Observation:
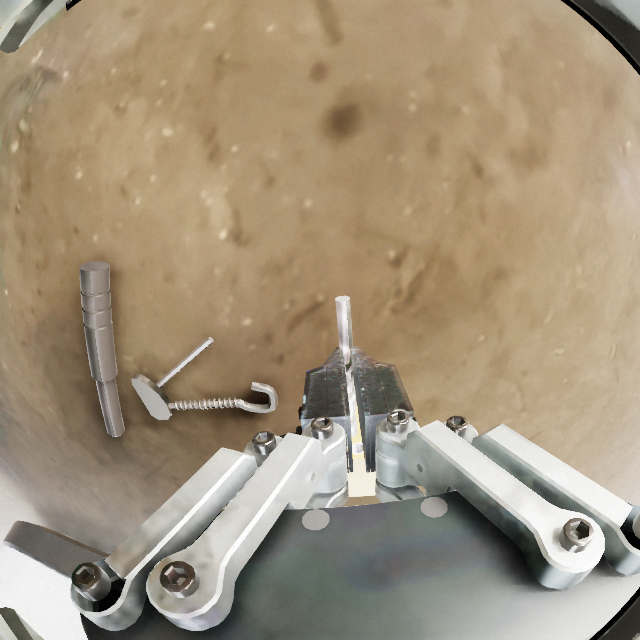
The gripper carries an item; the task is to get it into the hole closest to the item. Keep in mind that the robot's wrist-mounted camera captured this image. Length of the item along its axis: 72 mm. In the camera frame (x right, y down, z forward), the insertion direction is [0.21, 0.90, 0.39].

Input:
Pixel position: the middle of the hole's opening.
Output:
(358, 448)
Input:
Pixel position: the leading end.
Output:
(351, 432)
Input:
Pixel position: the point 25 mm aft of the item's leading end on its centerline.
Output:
(349, 394)
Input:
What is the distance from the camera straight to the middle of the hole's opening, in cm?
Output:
18.1 cm
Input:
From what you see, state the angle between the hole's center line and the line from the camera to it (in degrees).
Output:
43
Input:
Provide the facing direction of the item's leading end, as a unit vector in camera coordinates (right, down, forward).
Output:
[0.10, 0.89, 0.44]
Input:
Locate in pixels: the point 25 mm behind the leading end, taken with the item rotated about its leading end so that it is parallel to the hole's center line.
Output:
(343, 394)
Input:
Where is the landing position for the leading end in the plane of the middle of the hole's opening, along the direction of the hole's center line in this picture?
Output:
(356, 455)
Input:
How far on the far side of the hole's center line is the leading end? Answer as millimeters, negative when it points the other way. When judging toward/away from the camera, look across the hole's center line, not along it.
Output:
-5.0
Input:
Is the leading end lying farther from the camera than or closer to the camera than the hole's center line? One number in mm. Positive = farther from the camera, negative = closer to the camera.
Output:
-5.0
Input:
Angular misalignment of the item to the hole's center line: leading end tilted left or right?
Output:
left
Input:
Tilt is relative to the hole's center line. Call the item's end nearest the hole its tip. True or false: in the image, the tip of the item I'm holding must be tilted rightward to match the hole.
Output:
True
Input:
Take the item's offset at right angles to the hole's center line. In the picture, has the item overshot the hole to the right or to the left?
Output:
It has overshot to the left.
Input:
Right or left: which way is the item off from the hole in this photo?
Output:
It's off to the left.
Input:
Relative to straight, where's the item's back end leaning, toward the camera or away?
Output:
It's leaning toward the camera.
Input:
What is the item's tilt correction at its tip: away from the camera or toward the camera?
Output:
The tip needs 3° toward the camera.
